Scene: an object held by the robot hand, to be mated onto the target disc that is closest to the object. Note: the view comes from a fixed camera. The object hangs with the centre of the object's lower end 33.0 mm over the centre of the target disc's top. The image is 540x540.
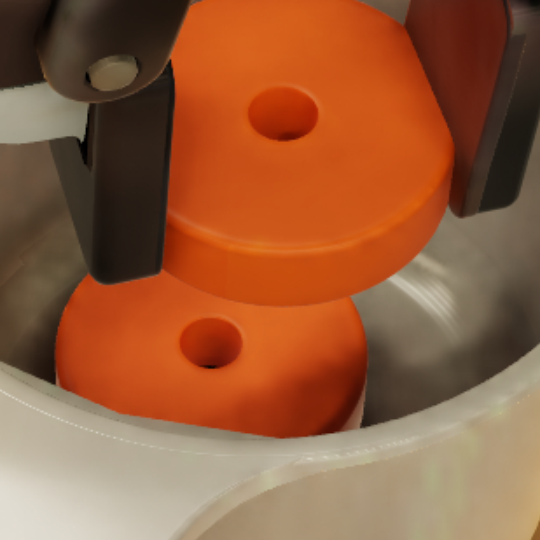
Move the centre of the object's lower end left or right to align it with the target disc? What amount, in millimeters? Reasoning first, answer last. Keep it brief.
Leading end at (279, 172), target disc at (212, 346)
Gap along the axis ≈ 33.0 mm
Pushed straight on, it lands at (269, 351)
Its miss has a component of 57.8 px right
Scale that way ≈ 8.63 px/mm
Offset = 57.8 / 8.63 = 6.7 mm
Final answer: Left, 6.7 mm

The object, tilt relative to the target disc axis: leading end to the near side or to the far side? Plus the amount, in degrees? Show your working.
If it were straight, the object would be seen about 39° from end-on
It's seen about 39° from end-on
Its top leans 39 - 39 = 0°
Final answer: 0 deg

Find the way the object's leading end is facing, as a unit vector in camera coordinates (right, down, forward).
[0.01, 0.59, 0.81]

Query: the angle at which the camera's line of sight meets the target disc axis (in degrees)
36 deg

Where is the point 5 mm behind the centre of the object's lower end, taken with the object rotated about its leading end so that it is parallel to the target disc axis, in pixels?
(280, 143)
